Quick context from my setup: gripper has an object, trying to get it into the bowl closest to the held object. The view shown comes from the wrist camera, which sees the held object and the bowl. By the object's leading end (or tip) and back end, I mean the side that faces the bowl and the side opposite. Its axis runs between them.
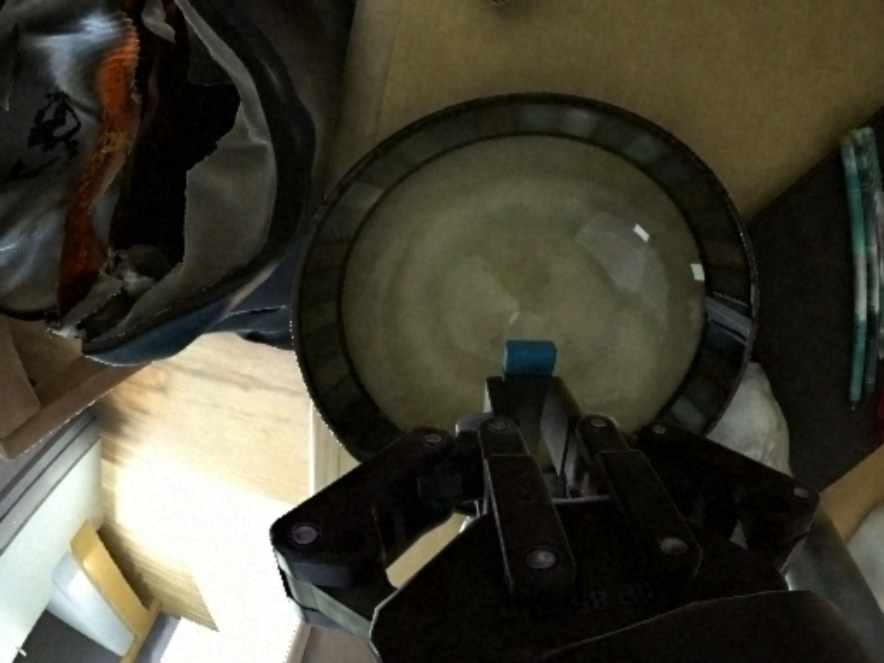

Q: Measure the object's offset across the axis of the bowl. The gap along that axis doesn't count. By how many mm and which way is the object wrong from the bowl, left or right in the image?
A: 7.5 mm left

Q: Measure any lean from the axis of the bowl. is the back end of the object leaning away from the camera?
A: yes

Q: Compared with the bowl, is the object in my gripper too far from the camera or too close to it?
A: It's too far from the camera.

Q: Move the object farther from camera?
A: No

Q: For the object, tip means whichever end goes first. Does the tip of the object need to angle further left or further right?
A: Further right

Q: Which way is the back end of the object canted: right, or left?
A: It's canted right.
